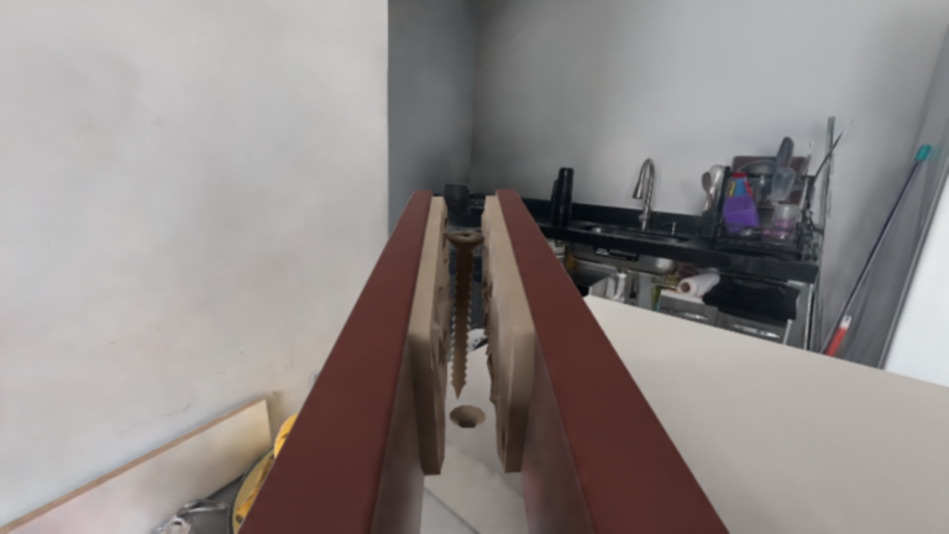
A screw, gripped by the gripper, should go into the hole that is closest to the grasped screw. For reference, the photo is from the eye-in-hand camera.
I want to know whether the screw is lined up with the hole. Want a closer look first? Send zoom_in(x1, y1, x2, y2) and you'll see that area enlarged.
zoom_in(360, 260, 550, 450)
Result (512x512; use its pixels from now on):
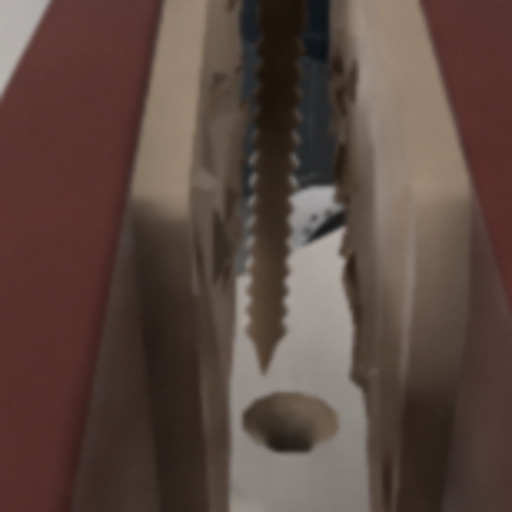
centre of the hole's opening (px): (290, 421)
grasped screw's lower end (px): (263, 377)
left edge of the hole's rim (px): (249, 419)
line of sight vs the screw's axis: 51 deg
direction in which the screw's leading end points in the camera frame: [-0.06, 0.94, 0.33]
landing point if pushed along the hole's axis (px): (262, 406)

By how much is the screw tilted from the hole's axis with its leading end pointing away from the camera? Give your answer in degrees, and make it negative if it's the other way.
6

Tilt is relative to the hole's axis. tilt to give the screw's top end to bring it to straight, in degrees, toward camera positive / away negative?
-6°

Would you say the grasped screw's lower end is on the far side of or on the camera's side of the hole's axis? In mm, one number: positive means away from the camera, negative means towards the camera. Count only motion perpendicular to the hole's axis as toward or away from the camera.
1.7

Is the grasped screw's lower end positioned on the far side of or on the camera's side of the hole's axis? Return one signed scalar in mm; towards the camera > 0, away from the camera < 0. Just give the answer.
-1.7

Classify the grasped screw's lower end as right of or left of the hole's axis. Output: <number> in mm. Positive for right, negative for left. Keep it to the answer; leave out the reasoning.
-2.4

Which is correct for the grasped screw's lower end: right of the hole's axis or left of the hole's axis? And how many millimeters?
left, 2.4 mm
